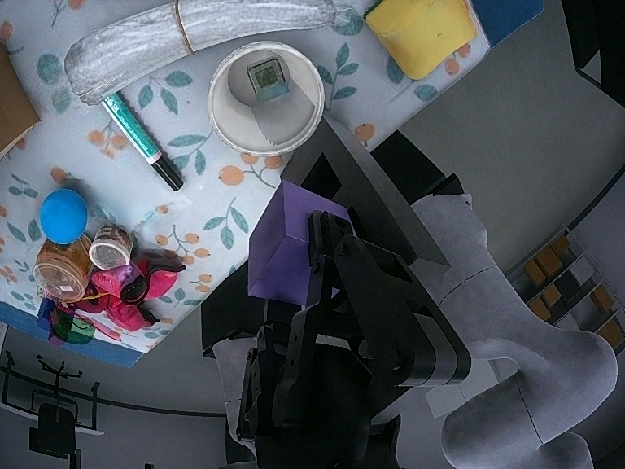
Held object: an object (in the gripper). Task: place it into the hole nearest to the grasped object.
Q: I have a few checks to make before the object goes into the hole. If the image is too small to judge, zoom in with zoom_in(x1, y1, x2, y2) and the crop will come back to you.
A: zoom_in(170, 160, 380, 370)
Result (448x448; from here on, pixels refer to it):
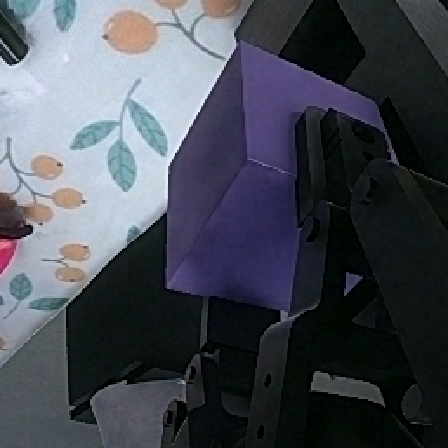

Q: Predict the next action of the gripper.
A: Swing the object's back end 4° down in the image and 7° towards the camera, pivoting on its leading end. Then slide it straight in.
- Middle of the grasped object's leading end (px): [352, 208]
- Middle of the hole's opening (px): [365, 212]
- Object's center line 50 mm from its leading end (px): [200, 162]
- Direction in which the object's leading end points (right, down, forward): [0.86, 0.28, 0.41]
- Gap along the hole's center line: 5 mm
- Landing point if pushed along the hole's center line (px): [365, 211]
